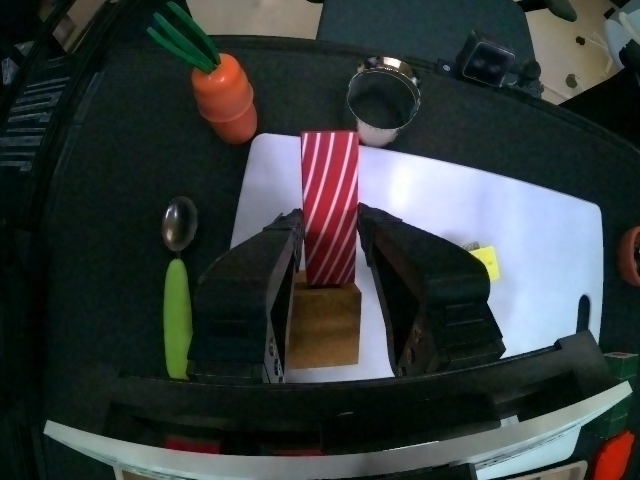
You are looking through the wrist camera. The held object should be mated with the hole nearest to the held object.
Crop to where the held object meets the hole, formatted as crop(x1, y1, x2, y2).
crop(200, 90, 440, 330)
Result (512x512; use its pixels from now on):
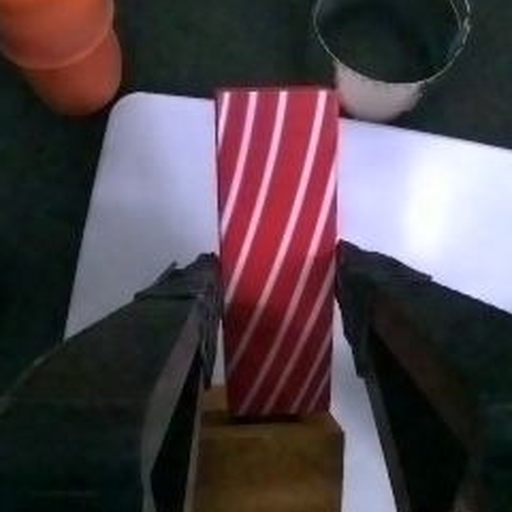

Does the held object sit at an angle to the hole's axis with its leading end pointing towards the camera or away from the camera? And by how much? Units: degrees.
away, 13 degrees

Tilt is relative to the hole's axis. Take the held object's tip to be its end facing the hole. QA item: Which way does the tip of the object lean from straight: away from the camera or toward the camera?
The tip leans 13° away from the camera.

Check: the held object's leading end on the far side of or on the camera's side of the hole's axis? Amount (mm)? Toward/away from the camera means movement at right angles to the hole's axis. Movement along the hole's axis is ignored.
camera's side, 4.9 mm

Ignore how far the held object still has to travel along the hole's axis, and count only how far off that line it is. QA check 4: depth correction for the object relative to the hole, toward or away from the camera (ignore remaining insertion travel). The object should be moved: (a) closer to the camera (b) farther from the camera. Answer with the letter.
b

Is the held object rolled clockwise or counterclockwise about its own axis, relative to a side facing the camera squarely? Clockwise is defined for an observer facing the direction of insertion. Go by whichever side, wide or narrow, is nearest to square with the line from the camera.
counterclockwise

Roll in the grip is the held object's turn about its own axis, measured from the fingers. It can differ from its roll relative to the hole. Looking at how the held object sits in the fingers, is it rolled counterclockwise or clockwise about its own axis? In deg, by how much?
counterclockwise, 4 degrees

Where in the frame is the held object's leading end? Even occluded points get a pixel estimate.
[276, 405]

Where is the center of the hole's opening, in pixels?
[247, 416]

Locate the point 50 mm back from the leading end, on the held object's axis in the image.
[276, 207]

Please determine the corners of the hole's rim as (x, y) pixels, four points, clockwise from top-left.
[195, 410], [294, 405], [302, 421], [196, 427]

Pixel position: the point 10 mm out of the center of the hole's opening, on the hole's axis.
[247, 379]

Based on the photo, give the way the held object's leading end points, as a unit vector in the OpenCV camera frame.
[0.01, 0.90, 0.43]

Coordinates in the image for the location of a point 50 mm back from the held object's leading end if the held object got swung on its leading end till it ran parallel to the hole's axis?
[276, 200]

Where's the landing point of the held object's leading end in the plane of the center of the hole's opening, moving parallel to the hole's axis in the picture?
[276, 423]

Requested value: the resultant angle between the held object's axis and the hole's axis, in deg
13 degrees
